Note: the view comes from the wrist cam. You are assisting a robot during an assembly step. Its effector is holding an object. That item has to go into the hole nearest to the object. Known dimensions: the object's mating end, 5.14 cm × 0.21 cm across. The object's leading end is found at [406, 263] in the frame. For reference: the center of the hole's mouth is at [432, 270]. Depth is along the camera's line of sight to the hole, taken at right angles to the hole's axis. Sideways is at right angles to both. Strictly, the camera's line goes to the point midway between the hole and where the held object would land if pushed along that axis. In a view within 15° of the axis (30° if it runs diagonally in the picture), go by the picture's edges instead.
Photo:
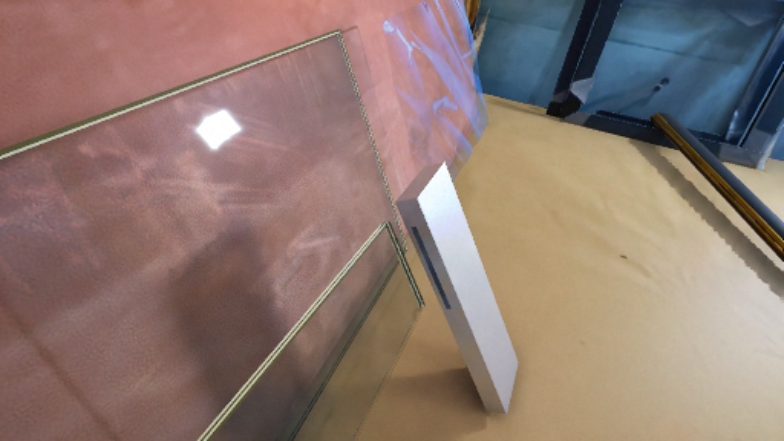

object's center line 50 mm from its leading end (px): [358, 339]
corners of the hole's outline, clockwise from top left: [410, 227], [416, 226], [451, 309], [446, 309]
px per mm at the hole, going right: 2.0
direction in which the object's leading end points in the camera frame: [0.41, -0.51, 0.75]
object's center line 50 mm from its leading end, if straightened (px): [358, 340]
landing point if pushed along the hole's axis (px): [413, 254]

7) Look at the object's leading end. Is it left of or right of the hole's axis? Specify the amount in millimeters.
left, 12.3 mm

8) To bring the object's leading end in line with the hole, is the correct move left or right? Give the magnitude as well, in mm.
right, 12.3 mm

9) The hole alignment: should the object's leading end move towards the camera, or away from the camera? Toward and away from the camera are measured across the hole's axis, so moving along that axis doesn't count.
away

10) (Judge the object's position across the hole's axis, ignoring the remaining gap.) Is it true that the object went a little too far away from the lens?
No
